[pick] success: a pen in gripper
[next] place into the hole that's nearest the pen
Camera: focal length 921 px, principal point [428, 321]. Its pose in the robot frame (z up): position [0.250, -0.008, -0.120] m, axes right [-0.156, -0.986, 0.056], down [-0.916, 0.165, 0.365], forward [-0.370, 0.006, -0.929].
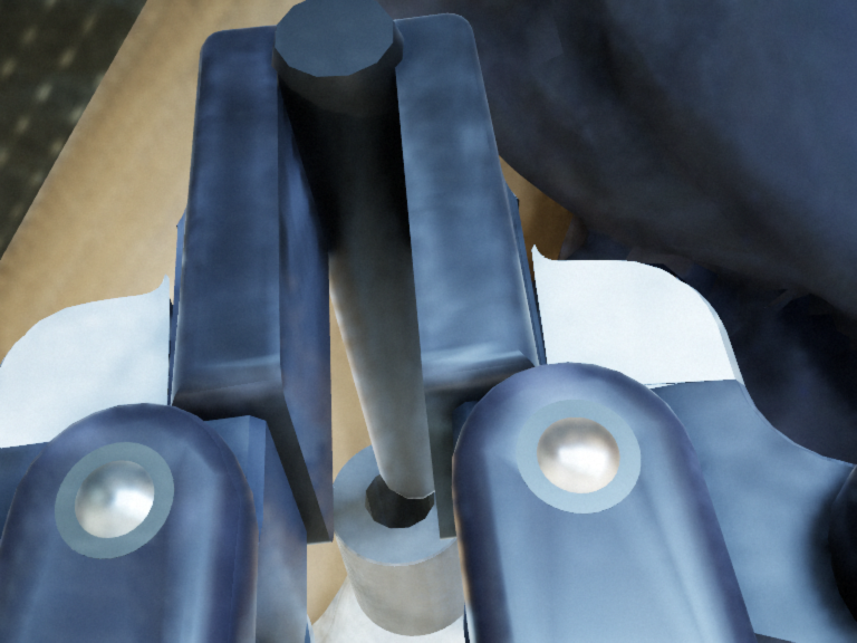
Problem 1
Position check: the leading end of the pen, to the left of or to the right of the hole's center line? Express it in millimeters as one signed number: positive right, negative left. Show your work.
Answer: Leading end at [415, 473], hole at [399, 497]
Gap along the axis ≈ 7.7 mm
Pushed straight in, it lands at [419, 497]
Its miss has a component of 19.6 px right
Scale that way ≈ 5.88 px/mm
Offset = 19.6 / 5.88 = 3.3 mm
Final answer: 3.3
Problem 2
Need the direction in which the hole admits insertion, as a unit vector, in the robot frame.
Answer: [-0.89, 0.03, -0.46]
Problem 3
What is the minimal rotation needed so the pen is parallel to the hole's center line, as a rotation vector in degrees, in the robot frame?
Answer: [0, 11, 0]
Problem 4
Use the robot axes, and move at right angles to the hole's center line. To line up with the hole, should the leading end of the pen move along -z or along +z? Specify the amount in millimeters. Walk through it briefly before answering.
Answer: Move right ≈ -3.3 mm, along [0.00, -1.00, -0.07]
Move to the far side ≈ 0.7 mm, along [0.46, 0.06, -0.89]
z: -3.3 × -0.07 + 0.7 × -0.89 = -0.4 mm
Final answer: -z, 0.4 mm
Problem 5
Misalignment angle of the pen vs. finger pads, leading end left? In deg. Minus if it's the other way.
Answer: 0
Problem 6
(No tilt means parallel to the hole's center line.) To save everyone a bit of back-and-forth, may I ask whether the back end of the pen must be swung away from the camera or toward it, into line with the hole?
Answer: Away
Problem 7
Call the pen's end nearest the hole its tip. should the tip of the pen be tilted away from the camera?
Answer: no
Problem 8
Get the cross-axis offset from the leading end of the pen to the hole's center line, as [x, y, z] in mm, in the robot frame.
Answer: [0.3, 3.4, -0.4]
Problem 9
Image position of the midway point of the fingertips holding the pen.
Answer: [353, 111]
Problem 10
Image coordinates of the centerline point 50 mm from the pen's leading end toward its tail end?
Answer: [388, 323]
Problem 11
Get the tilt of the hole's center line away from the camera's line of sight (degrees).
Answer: 31 degrees
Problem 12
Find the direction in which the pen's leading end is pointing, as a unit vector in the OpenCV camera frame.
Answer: [0.05, 0.49, 0.87]
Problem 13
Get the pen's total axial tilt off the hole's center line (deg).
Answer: 11 degrees
